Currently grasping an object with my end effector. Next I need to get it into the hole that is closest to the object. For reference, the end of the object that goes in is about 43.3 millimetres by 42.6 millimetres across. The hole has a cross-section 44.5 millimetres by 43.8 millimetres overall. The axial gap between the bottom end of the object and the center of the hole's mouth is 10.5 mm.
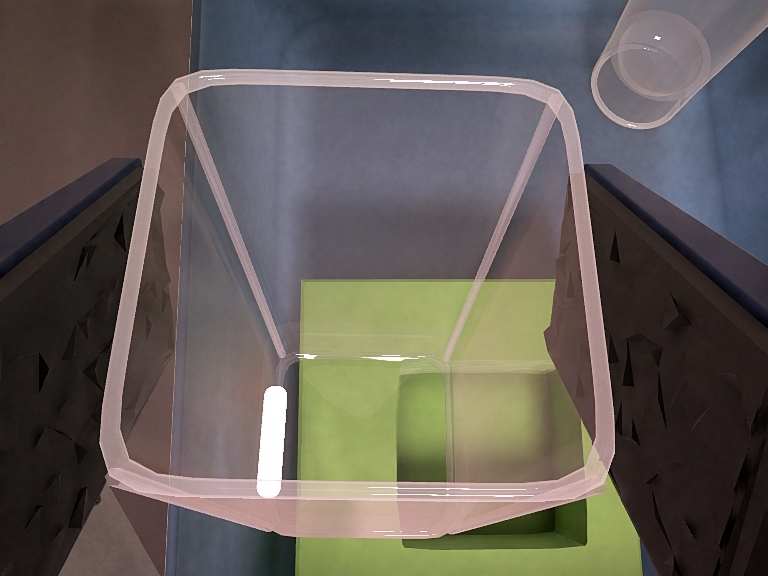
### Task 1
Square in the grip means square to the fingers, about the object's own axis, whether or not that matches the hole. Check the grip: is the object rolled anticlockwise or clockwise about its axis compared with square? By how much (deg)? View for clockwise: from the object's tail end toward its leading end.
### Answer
1.0 deg clockwise
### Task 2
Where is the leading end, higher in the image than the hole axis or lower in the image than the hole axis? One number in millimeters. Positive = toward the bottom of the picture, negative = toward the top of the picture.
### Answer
-2.3
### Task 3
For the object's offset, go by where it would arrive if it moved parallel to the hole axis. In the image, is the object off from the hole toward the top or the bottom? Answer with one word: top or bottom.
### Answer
top
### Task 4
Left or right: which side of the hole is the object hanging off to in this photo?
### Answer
left
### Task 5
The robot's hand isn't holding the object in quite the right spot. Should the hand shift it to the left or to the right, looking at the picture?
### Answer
It should shift it to the right.
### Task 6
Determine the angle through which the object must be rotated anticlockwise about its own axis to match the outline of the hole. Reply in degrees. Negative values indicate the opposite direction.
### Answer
1.3
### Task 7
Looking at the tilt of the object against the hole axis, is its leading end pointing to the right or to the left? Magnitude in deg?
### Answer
0.5 deg left
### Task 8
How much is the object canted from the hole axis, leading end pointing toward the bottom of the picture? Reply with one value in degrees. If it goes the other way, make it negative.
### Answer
11.0
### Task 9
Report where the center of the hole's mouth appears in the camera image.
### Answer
(490,451)
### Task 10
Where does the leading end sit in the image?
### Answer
(362,441)
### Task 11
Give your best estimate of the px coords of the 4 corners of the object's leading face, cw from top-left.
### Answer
(276,351), (451,355), (457,539), (262,537)
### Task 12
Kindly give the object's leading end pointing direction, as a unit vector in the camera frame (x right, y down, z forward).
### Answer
[-0.03, 0.41, 0.91]
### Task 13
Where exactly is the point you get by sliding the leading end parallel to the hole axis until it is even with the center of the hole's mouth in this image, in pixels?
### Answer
(362,441)
